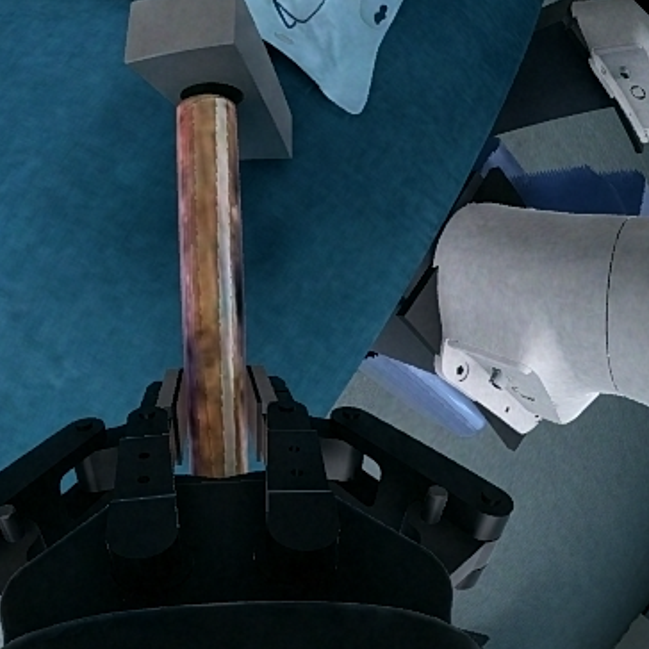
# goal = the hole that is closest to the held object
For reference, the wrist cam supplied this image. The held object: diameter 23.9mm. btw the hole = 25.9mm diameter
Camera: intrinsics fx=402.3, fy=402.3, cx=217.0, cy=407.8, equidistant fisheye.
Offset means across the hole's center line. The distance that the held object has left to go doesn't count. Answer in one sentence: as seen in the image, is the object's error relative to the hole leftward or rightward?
Its error is leftward.
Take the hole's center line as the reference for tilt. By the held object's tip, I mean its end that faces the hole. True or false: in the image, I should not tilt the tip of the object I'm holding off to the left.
True
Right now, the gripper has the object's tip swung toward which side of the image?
Left
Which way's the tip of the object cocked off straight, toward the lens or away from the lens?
Away
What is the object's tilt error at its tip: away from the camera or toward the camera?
The tip is off by 5° away from the camera.
